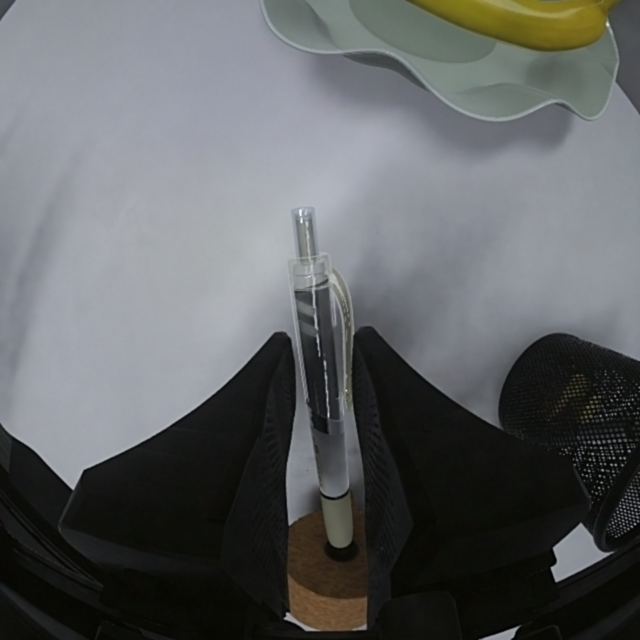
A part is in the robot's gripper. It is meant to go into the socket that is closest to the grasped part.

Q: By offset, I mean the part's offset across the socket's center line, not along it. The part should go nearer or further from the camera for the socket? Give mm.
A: Further, 2.8 mm.

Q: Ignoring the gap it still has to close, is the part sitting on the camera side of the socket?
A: Yes

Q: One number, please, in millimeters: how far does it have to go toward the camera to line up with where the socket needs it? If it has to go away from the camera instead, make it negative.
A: -2.8 mm

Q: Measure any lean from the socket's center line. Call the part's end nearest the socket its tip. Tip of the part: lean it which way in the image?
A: Left

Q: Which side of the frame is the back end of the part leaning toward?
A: Left

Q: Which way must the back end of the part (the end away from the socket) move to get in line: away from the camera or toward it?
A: Away from the camera
